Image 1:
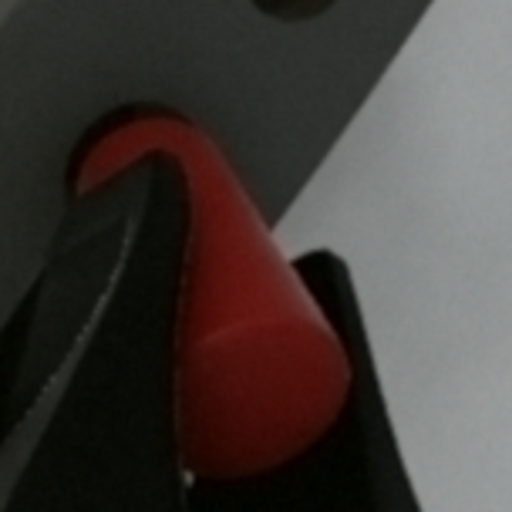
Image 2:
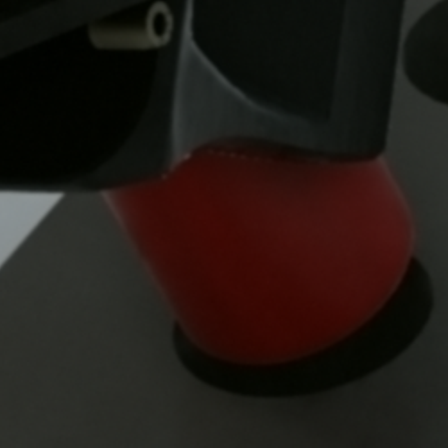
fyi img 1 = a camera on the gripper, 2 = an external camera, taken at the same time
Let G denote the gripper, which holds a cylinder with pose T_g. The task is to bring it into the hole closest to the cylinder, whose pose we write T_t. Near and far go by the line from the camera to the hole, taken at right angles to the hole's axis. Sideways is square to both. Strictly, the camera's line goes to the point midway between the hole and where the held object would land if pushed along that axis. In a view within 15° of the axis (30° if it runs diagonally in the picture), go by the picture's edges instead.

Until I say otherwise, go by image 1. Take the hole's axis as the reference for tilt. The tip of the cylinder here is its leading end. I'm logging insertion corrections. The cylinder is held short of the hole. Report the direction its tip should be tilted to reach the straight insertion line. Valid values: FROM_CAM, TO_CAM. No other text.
TO_CAM

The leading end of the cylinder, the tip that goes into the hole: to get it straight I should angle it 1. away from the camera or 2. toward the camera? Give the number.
2

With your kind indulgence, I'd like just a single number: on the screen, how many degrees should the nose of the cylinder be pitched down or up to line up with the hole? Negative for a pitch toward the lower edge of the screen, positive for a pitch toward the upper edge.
-12.7°
